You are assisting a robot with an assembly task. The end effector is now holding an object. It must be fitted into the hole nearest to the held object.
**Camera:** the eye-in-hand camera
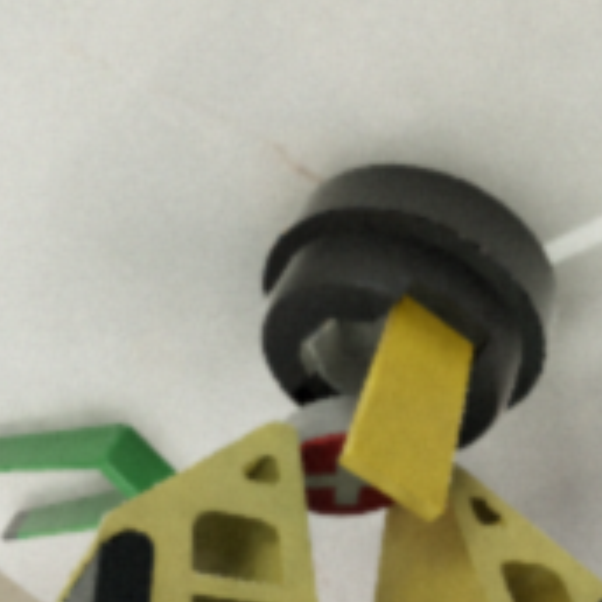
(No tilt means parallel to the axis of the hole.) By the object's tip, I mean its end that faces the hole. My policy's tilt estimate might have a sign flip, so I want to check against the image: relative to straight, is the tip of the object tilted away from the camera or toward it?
The tip is tilted away from the camera.
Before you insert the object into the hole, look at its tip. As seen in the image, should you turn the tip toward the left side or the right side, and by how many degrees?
The right side, 24 degrees
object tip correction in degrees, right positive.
24
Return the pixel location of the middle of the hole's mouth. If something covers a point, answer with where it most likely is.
[368, 384]
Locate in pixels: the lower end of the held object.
[344, 438]
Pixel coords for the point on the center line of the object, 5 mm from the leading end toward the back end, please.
[346, 464]
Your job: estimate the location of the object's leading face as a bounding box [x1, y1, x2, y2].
[274, 394, 413, 477]
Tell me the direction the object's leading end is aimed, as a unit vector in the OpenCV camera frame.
[-0.09, -0.64, 0.76]
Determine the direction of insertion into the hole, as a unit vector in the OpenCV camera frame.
[0.34, -0.62, 0.70]
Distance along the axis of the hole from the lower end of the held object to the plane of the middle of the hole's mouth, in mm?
11.4 mm
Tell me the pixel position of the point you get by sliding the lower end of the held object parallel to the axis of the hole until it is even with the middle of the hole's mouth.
[369, 386]
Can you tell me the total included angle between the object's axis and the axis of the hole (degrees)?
25 deg
